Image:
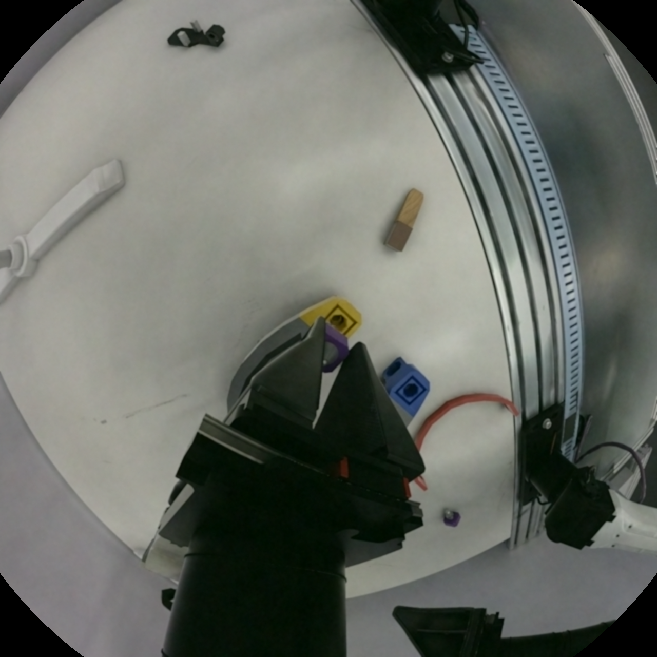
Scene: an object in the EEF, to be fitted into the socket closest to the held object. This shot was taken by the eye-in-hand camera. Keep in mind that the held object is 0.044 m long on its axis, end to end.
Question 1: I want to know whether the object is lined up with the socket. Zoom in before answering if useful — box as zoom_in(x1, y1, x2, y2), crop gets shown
zoom_in(260, 270, 360, 370)
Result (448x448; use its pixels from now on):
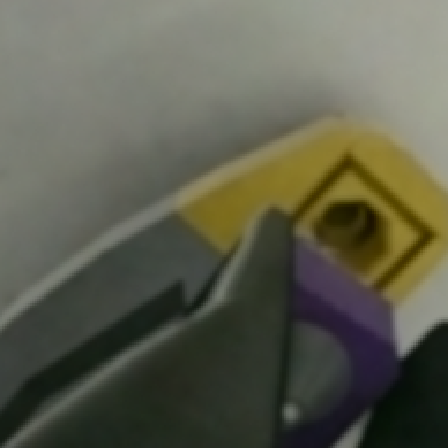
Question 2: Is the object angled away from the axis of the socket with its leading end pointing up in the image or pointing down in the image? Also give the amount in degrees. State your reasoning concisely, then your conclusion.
Leading end at [300, 248]
30 mm back along its center line: [291, 356]
If it were straight, that would be at [311, 310]
The difference has a component of 47.7 px down in the image
At about 7.97 px/mm, that's 47.7 / 7.97 = 6.0 mm
Its rear end leans asin(6.0 / 30) = 12° that way, so its leading end points up in the image
Answer: Up, 12°
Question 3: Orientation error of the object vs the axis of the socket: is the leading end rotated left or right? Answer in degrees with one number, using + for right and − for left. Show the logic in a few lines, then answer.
Leading end at [300, 248]
30 mm back along its center line: [291, 356]
If it were straight, that would be at [311, 310]
The difference has a component of 19.4 px left
At about 8.42 px/mm, that's 19.4 / 8.42 = 2.3 mm
Its rear end leans asin(2.3 / 30) = 4° that way, so its leading end points right
Answer: 4
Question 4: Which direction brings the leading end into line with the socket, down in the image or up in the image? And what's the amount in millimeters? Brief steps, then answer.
Leading end at [300, 248], socket at [349, 238]
Gap along the axis ≈ 21.2 mm
Pushed straight in, it lands at [294, 215]
Its miss has a component of 23.2 px up in the image
Scale that way ≈ 6.16 px/mm
Offset = 23.2 / 6.16 = 3.8 mm
Answer: Down, 3.8 mm
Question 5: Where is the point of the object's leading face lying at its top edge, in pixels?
[300, 228]
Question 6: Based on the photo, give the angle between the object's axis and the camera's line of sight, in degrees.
26°
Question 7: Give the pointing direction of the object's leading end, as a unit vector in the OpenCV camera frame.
[0.03, -0.44, 0.90]
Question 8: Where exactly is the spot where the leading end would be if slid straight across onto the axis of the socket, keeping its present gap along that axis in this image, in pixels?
[361, 273]
